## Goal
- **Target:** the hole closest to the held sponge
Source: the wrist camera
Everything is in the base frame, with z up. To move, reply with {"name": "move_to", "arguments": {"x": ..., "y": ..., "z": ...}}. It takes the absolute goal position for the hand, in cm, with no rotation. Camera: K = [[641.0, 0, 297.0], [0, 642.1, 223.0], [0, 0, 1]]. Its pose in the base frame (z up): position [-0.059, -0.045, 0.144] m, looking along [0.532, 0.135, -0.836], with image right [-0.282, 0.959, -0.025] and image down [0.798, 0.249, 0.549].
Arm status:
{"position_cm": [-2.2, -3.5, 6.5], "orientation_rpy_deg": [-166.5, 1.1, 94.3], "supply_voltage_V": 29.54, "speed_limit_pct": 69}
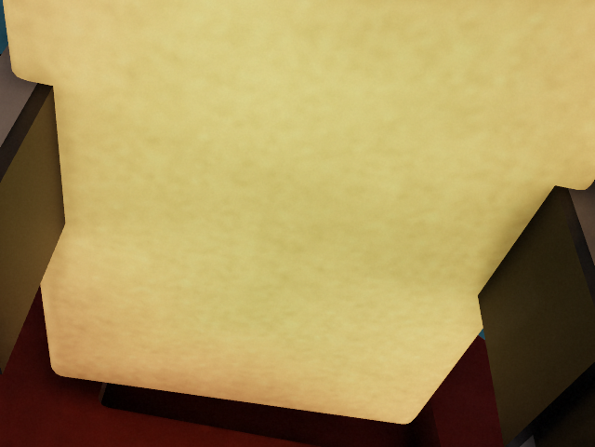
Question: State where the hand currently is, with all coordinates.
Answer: [-2.2, -3.5, 6.5]
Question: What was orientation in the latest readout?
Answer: [-166.5, 1.1, 94.3]
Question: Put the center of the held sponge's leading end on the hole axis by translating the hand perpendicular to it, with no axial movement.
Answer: {"name": "move_to", "arguments": {"x": -2.2, "y": -2.5, "z": 6.5}}
